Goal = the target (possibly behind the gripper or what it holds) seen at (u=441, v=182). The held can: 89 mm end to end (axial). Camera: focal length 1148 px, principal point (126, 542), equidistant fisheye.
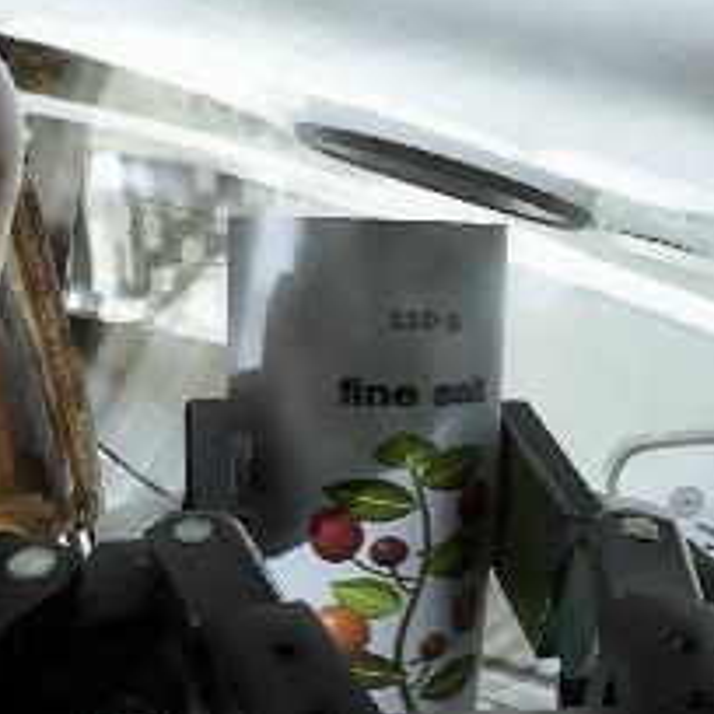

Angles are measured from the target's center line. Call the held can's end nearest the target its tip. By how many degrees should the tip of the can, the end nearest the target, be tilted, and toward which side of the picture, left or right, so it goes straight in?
16° to the right
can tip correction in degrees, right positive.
16
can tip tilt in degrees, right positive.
-16
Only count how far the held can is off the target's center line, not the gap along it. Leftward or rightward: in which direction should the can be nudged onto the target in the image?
Rightward
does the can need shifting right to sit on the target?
yes
